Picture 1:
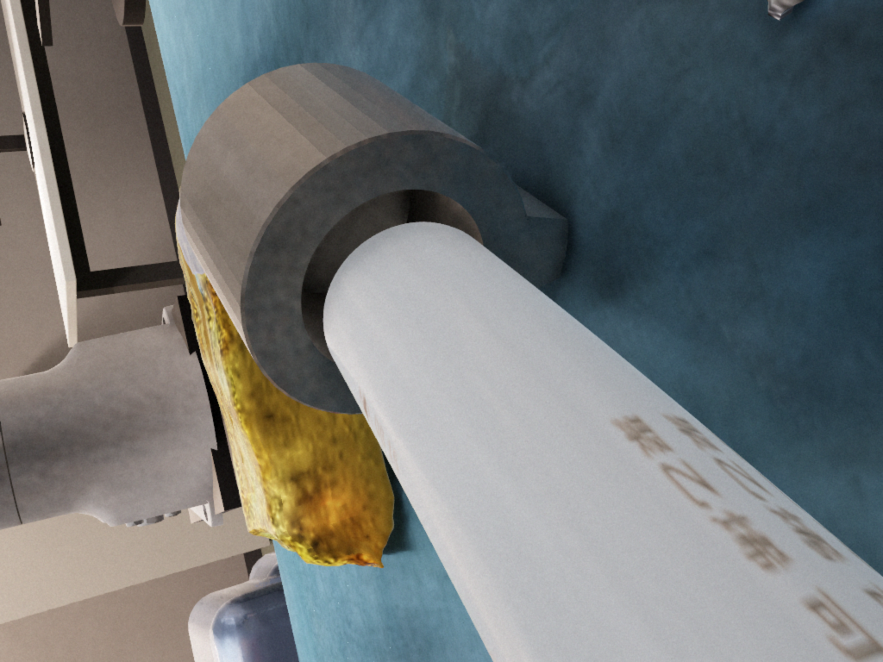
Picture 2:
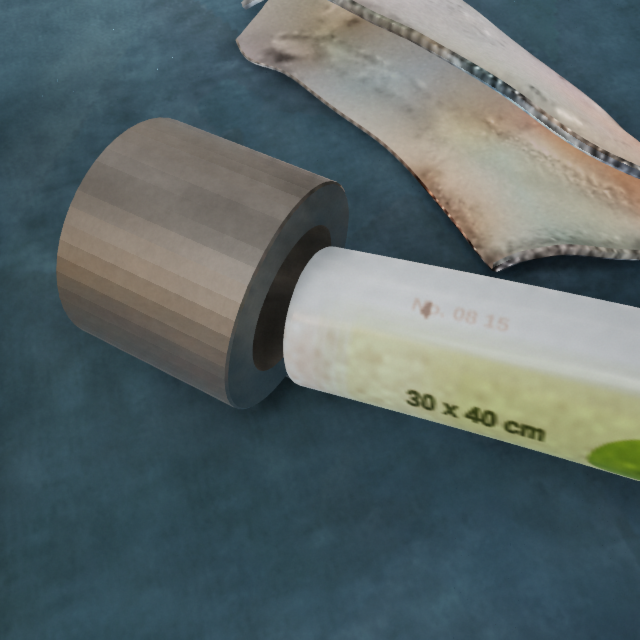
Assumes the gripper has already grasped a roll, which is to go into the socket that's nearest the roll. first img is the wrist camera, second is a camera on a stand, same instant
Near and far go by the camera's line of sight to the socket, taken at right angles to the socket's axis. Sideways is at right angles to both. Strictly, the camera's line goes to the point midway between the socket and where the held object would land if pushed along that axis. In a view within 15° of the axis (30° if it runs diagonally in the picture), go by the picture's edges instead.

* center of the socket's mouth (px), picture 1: (397, 285)
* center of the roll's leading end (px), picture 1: (411, 307)
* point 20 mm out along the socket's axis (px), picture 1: (441, 332)
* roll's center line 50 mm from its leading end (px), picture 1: (512, 432)
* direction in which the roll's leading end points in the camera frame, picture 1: [-0.34, -0.41, 0.84]
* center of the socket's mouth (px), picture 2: (294, 299)
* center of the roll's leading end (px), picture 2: (311, 314)
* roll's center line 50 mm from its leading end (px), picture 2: (496, 360)
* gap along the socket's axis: 6 mm
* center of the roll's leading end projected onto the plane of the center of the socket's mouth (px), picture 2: (290, 305)
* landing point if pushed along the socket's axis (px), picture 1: (398, 293)

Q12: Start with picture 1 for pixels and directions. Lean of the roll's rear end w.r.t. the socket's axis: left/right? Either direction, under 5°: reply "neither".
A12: neither

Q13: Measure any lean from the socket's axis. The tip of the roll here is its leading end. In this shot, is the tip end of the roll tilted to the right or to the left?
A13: It's tilted to the right.

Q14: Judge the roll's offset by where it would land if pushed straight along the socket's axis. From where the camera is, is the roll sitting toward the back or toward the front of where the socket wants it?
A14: back

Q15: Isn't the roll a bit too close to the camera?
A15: No

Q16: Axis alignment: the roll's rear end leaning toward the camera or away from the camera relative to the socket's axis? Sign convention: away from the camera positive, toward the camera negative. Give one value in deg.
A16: -11

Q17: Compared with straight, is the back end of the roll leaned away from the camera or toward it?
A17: Toward the camera

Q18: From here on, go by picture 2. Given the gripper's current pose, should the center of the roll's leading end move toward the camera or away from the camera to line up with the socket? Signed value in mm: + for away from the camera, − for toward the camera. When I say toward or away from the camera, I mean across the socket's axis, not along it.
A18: 0

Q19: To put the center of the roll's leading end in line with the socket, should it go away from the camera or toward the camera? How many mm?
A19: 0 mm
